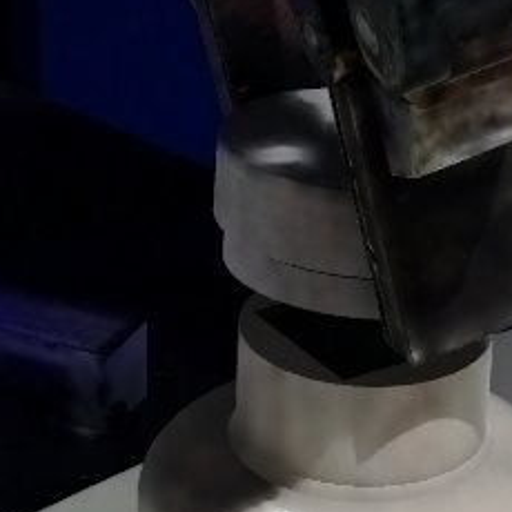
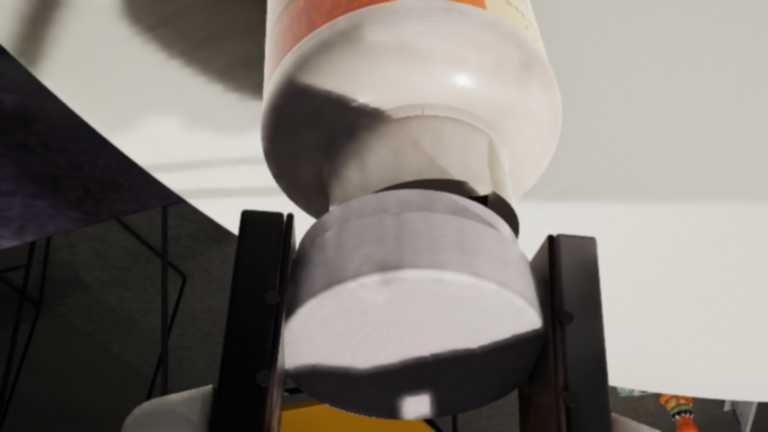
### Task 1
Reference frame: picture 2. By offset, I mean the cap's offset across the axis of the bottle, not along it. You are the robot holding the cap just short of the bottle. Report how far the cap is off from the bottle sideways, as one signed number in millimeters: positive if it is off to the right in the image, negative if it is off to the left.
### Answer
-3.4 mm
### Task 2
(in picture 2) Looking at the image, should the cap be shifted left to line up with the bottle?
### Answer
No
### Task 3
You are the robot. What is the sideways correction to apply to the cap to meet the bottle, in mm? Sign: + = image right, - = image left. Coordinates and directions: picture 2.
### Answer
+3.4 mm
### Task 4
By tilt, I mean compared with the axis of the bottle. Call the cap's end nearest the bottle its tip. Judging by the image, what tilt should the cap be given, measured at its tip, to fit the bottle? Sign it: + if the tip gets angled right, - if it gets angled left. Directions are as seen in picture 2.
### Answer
-3°
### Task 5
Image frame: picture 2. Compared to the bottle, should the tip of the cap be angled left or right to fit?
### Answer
Left.
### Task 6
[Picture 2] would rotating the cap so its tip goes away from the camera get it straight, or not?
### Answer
no
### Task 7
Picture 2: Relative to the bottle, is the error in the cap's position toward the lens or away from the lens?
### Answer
Toward the lens
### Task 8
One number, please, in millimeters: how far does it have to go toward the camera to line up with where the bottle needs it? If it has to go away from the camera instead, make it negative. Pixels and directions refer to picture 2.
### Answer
-2.3 mm
